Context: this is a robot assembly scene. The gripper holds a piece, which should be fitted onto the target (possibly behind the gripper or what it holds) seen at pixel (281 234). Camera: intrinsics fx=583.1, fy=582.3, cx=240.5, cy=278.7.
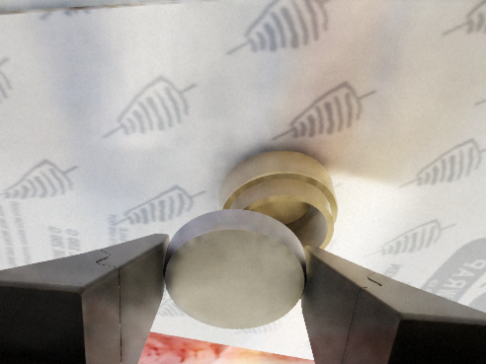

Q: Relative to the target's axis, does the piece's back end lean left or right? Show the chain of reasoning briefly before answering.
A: Leading end at (235, 263)
10 mm back along its center line: (234, 288)
If it were straight, that would be at (238, 291)
The difference has a component of 3.1 px left
At about 3.68 px/mm, that's 3.1 / 3.68 = 0.8 mm
Its back end leans asin(0.8 / 10) = 5° that way, so its leading end points right
=> left

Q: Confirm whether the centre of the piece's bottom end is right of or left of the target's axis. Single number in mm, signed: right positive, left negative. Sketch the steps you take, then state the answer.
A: Leading end at (235, 263), target at (281, 234)
Gap along the axis ≈ 18.9 mm
Pushed straight on, it lands at (231, 216)
Its miss has a component of 47.0 px left
Scale that way ≈ 3.23 px/mm
Offset = 47.0 / 3.23 = 14.6 mm
=> -14.6

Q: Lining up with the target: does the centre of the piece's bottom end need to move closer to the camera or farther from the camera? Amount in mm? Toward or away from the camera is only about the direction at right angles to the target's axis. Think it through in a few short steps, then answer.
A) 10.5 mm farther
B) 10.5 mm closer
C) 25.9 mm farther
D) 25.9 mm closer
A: Leading end at (235, 263), target at (281, 234)
Gap along the axis ≈ 18.9 mm
Pushed straight on, it lands at (231, 216)
Its miss has a component of 23.8 px closer to the camera
Scale that way ≈ 2.27 px/mm
Offset = 23.8 / 2.27 = 10.5 mm
=> A

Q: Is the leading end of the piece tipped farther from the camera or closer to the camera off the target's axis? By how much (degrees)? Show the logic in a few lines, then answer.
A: If it were straight, the piece would be seen about 49° from end-on
It's seen about 43° from end-on
Its back end leans 49 - 43 = 6° closer to the camera, so its leading end points farther from the camera
=> 6° farther
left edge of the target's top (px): (228, 241)
